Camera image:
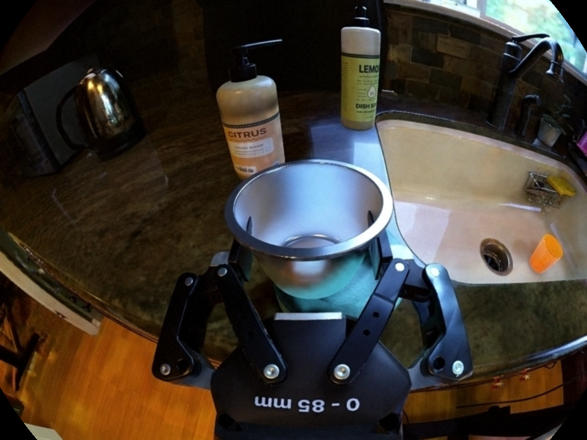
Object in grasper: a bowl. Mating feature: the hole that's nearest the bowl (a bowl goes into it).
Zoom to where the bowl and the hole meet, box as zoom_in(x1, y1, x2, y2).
zoom_in(170, 120, 450, 400)
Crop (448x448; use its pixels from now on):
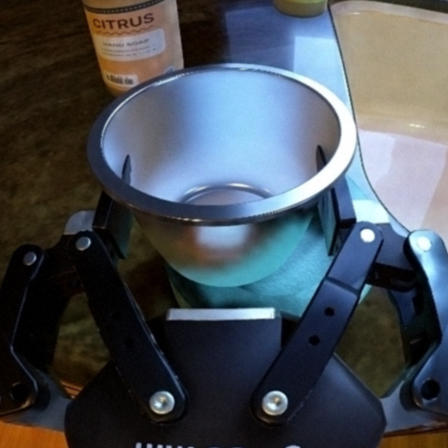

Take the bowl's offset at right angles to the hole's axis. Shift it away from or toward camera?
Away

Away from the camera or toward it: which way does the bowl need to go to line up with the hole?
away

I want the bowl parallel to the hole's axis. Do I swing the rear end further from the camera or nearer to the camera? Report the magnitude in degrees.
8° nearer

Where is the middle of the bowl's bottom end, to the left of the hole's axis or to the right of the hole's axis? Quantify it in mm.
20.4 mm left

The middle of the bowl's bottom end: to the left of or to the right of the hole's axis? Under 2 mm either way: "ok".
left

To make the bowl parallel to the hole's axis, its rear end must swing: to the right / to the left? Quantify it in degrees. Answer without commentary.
2° right

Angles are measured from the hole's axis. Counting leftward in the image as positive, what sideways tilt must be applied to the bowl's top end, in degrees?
-2°
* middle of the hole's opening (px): (273, 227)
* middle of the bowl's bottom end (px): (227, 231)
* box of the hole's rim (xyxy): [200, 172, 344, 295]
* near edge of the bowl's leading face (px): (219, 288)
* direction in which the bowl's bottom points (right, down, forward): [0.10, 0.78, 0.62]
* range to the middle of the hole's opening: 17.3 cm
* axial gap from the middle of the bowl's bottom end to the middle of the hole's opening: 6.6 mm
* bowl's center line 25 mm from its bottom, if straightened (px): (226, 197)
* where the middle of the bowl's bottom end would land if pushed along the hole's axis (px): (227, 239)
